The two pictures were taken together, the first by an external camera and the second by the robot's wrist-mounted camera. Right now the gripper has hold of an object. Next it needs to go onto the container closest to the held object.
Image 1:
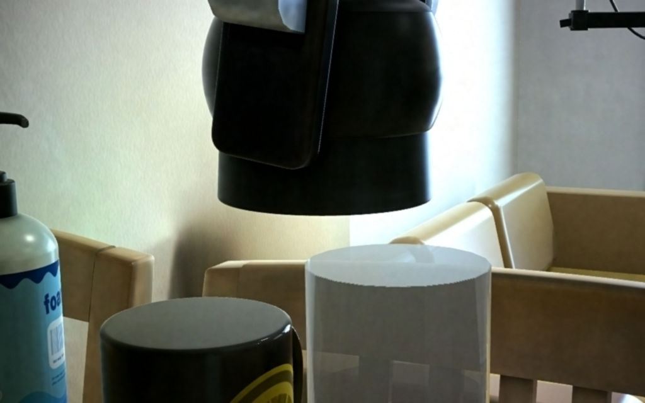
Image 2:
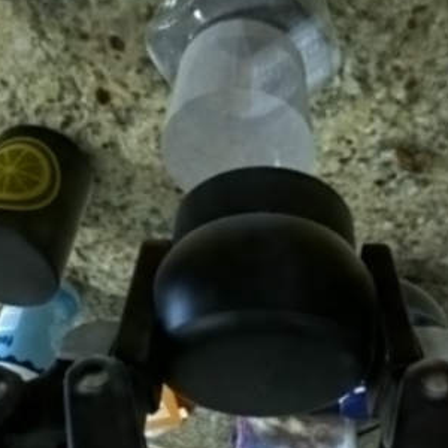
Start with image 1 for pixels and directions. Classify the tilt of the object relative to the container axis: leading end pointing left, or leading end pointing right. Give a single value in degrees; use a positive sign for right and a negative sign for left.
-1
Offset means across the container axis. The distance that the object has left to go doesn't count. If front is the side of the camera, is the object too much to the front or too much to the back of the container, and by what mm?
Too much to the front, 0.8 mm.
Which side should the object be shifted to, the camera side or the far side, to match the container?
The far side, 0.8 mm.
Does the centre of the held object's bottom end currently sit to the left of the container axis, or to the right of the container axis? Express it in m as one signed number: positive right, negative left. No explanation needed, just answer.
-0.0161
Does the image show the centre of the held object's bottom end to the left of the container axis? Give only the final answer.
Yes
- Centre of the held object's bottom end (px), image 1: x=324, y=196
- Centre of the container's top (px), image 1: x=397, y=263
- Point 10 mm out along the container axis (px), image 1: x=397, y=219
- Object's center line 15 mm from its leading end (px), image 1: x=324, y=129
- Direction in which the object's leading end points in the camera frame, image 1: [0.00, 0.99, 0.17]
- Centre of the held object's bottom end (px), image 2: x=263, y=234
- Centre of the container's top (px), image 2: x=237, y=154
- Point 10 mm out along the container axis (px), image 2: x=236, y=179
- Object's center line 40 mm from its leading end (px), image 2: x=261, y=369
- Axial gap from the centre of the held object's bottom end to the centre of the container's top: 0.0155 m
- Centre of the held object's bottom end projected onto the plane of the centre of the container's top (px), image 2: x=263, y=194
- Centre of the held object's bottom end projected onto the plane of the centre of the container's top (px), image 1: x=325, y=264
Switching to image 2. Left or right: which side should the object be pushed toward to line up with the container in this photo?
left
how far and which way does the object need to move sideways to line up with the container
7.4 mm left
